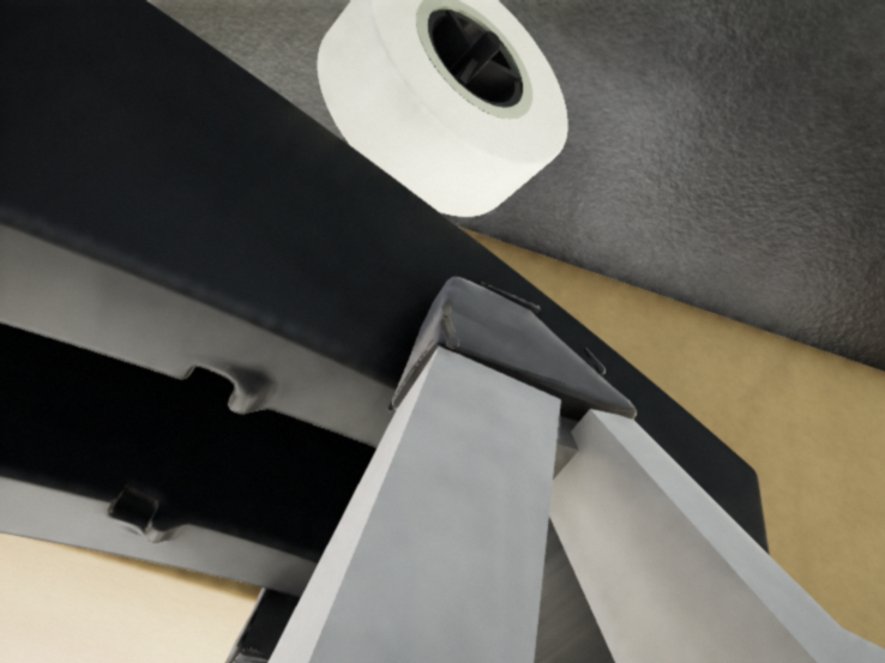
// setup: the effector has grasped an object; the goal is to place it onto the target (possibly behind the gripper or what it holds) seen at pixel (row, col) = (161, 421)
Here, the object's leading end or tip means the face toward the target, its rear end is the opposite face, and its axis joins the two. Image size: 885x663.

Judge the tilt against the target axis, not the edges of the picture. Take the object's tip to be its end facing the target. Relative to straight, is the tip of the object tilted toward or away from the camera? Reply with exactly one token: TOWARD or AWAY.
AWAY

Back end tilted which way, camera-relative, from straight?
Toward the camera.

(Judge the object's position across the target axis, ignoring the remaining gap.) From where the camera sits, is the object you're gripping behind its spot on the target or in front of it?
Behind

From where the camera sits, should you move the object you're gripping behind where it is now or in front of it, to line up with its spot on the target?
In front

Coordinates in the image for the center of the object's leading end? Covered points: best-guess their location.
(355, 310)

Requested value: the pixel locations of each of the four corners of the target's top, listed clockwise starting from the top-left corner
(420, 105), (482, 153), (421, 210), (362, 168)

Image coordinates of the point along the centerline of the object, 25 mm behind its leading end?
(312, 405)

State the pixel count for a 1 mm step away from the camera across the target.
4.3

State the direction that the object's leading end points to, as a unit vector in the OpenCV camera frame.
[0.15, -0.58, 0.80]

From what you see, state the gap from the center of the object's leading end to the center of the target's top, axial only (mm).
32.4

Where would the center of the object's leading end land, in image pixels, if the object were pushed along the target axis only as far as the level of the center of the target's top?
(398, 189)

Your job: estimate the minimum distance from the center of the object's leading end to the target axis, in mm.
8.7
